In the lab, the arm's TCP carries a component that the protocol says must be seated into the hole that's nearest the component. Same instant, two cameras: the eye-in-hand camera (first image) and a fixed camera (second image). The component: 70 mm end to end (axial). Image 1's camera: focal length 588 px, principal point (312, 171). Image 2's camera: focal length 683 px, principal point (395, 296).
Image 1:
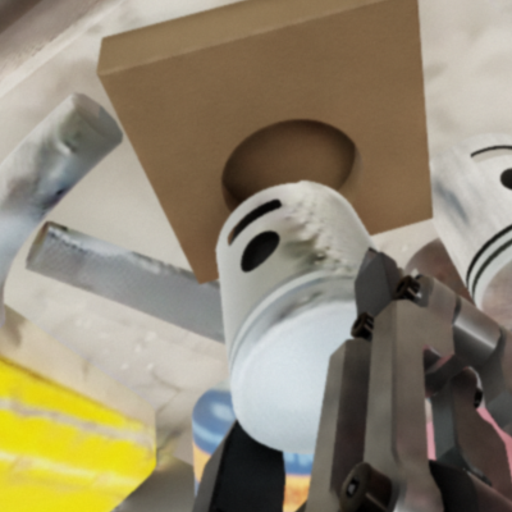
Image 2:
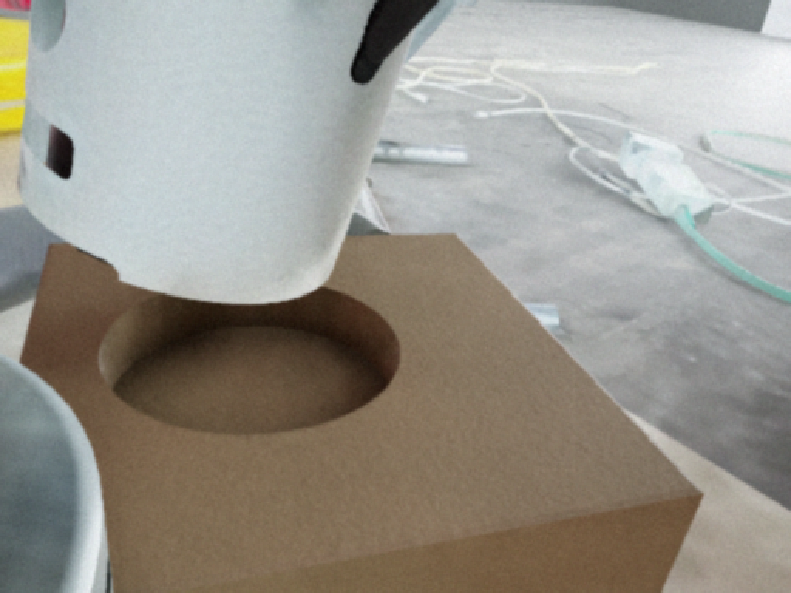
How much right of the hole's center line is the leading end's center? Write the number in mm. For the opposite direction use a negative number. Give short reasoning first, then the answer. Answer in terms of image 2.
Leading end at (189, 226), hole at (256, 342)
Gap along the axis ≈ 22.1 mm
Pushed straight in, it lands at (192, 326)
Its miss has a component of 64.1 px left
Scale that way ≈ 5.09 px/mm
Offset = 64.1 / 5.09 = 12.6 mm
=> -12.6
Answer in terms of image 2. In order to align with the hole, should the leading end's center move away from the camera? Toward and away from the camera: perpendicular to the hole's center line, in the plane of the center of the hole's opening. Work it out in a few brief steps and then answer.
Image 2: leading end at (189, 226), hole at (256, 342)
Image 1: leading end at (291, 246), hole at (294, 181)
Let g be the gap along the axis, d the offset away from image 2's camera, and s the offset to the right in image 2
s ≈ -12.6 mm
In image 2 it looks 21.8 mm out along the axis: 0.84 g + 0.54 d + 0.03 s = 21.8
In image 1 it looks -7.9 mm across the axis (right is positive): -0.99 d + 0.11 s = -7.9
Solving: g = 22.2 mm, d = 6.6 mm
=> no
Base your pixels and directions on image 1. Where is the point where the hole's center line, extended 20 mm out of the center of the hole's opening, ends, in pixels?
(304, 215)
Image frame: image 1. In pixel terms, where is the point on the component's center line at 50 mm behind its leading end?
(321, 337)
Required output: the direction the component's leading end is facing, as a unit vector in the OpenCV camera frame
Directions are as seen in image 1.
[-0.21, -0.44, 0.87]
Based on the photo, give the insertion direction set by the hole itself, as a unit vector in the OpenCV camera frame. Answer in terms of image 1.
[-0.20, -0.61, 0.77]
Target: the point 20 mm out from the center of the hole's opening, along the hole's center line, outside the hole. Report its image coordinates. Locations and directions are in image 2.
(258, 252)
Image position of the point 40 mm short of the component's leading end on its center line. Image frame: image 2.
(233, 9)
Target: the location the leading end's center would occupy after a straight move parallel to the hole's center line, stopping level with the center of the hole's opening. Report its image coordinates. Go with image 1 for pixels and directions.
(281, 208)
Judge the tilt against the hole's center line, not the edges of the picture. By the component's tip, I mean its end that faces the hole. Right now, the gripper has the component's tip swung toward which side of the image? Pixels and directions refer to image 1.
Left
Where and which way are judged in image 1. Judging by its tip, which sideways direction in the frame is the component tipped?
Left
